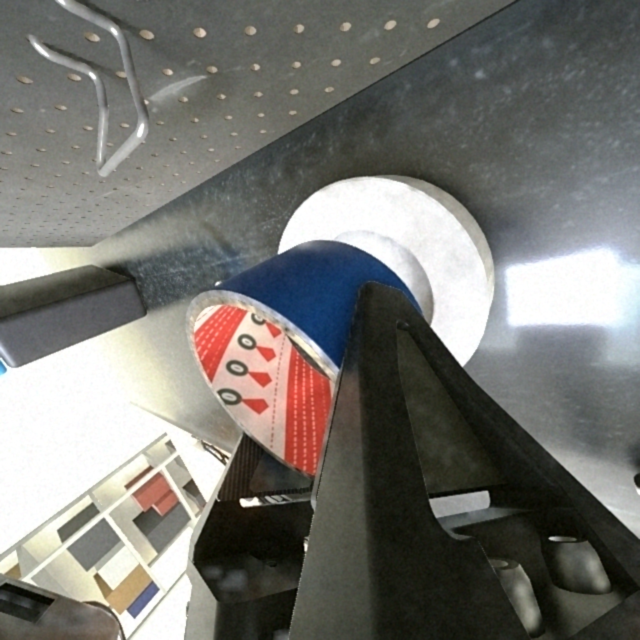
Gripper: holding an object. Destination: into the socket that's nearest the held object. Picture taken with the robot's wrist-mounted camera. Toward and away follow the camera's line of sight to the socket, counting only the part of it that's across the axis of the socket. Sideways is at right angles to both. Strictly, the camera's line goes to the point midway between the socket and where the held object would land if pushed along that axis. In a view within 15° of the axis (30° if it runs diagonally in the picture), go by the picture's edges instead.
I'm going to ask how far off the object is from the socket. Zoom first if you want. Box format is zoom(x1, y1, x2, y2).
zoom(230, 110, 550, 430)
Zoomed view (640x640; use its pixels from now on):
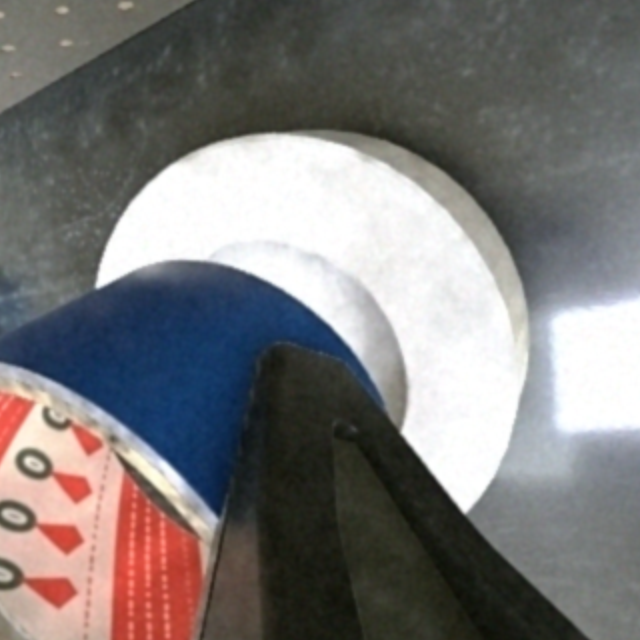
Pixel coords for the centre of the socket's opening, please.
(260, 382)
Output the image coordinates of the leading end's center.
(214, 438)
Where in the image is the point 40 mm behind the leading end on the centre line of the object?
(102, 549)
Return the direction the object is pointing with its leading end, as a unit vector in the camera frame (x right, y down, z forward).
[0.56, -0.49, 0.67]
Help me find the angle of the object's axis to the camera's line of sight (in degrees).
46 deg
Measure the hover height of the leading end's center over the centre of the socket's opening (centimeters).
4.22 cm
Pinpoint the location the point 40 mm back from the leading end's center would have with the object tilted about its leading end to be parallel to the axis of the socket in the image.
(101, 536)
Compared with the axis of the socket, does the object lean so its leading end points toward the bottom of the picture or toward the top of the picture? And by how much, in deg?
up, 3 deg
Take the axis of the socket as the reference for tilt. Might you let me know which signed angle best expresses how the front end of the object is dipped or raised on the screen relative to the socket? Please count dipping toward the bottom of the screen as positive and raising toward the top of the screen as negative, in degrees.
-3°
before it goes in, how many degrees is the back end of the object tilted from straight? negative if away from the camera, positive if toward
-4°
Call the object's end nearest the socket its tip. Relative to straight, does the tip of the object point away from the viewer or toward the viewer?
toward
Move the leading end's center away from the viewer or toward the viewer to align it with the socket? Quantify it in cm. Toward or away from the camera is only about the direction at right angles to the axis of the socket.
away, 0.95 cm
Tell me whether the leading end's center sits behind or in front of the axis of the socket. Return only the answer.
in front
